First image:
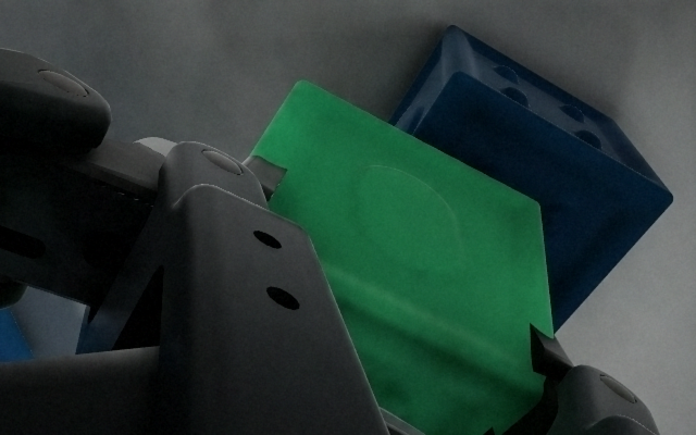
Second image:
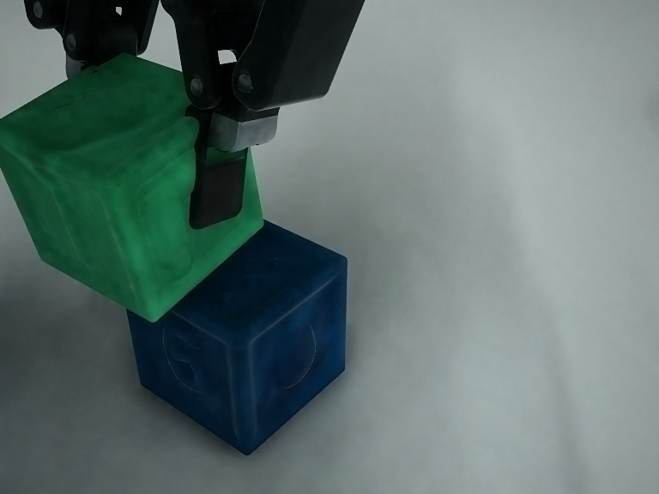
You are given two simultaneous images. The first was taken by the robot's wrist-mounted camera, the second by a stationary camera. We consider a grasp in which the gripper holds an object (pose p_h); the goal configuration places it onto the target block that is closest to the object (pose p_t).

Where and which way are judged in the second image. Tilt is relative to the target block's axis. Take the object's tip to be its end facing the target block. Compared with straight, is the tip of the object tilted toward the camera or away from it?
The tip is tilted 6° away from the camera.

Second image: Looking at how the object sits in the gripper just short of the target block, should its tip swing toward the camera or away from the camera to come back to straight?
Its tip should swing 6° toward the camera.

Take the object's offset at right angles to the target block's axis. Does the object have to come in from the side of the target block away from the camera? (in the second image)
Yes

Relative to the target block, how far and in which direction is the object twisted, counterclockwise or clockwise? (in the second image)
It's twisted 2° counterclockwise.

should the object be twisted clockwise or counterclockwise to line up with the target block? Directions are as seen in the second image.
clockwise

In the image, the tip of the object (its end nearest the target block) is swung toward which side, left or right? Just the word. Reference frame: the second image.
right

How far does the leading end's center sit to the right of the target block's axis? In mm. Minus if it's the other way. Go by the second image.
-25.9

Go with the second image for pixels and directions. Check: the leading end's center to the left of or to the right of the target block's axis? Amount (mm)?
Left, 25.9 mm

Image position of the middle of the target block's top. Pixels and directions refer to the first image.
(492, 236)

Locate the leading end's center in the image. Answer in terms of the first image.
(364, 234)

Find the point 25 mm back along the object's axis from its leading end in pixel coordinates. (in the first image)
(344, 309)

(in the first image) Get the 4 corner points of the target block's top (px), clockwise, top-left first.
(454, 66), (679, 200), (523, 373), (326, 268)

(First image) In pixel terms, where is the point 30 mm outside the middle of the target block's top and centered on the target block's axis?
(506, 313)

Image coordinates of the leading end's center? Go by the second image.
(154, 244)

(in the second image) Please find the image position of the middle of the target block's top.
(234, 262)

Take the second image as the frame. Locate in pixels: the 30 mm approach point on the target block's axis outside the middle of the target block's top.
(229, 185)

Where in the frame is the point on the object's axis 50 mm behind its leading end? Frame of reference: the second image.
(116, 118)

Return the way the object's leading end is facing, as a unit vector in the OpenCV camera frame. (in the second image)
[0.07, 0.74, 0.67]

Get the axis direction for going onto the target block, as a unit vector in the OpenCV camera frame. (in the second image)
[-0.01, 0.82, 0.58]

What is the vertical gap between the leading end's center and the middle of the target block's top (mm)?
3.7 mm

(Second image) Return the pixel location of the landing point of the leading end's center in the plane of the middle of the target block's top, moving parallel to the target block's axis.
(155, 253)

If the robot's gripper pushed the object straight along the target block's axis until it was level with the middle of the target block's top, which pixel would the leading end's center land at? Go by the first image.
(366, 226)
